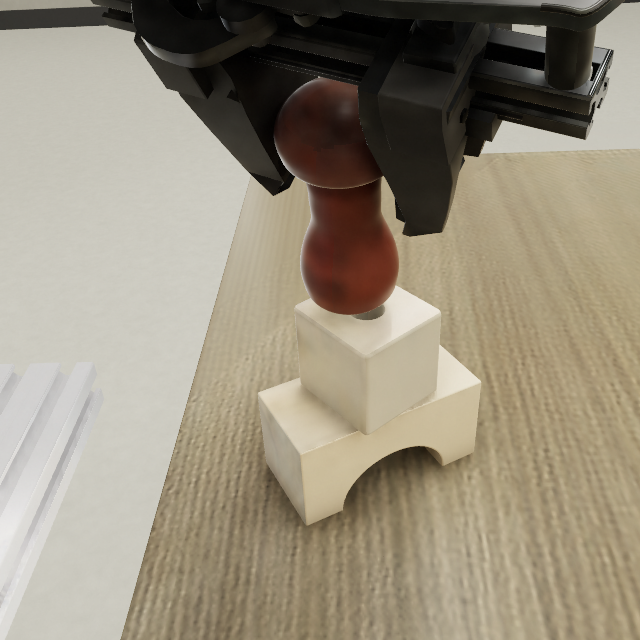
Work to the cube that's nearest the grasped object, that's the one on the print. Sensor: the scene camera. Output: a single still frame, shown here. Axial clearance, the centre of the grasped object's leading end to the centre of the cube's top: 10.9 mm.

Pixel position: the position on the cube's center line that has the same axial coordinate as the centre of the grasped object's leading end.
(366, 273)
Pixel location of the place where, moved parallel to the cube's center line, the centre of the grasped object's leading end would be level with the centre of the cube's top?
(351, 315)
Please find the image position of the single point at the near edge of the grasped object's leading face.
(351, 316)
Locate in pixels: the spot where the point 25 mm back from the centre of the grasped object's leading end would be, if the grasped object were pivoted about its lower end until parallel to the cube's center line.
(348, 191)
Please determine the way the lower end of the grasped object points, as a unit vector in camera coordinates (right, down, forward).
[0.08, 0.62, 0.78]
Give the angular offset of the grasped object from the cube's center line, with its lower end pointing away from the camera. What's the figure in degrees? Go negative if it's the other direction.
17
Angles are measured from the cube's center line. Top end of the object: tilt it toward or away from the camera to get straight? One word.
away
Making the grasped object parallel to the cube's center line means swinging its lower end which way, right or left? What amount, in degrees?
1° left
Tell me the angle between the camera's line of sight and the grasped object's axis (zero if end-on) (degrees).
41
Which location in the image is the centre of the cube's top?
(367, 307)
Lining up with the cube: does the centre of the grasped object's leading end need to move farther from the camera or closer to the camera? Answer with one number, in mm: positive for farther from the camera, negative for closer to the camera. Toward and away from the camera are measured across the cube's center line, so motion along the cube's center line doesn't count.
3.5
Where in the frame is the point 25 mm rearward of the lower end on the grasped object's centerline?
(345, 209)
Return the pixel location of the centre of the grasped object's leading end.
(350, 280)
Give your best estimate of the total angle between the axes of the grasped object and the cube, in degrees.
17
